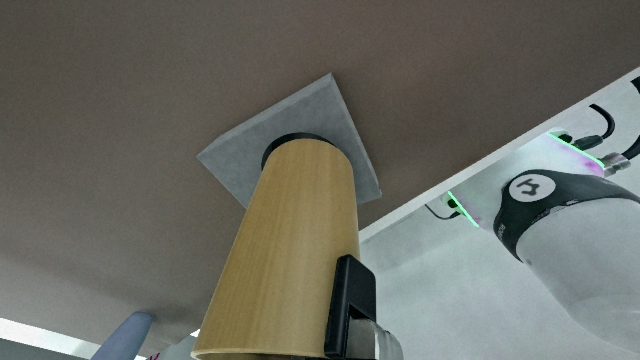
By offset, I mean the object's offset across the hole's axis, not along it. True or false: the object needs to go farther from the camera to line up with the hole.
True
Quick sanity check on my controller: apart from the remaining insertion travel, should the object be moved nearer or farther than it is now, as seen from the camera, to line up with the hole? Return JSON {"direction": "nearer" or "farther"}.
{"direction": "farther"}
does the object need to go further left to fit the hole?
yes
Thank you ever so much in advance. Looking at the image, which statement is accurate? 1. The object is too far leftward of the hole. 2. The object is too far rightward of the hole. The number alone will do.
2
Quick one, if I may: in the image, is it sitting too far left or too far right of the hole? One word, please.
right
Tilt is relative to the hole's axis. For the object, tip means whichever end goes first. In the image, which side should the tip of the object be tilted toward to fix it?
Right
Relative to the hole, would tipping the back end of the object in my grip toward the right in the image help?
No
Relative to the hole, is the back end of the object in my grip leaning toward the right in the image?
Yes
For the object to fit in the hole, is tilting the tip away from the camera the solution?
Yes
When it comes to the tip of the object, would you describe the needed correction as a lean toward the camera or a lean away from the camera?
Away
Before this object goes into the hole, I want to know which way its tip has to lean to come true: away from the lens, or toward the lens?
Away from the lens
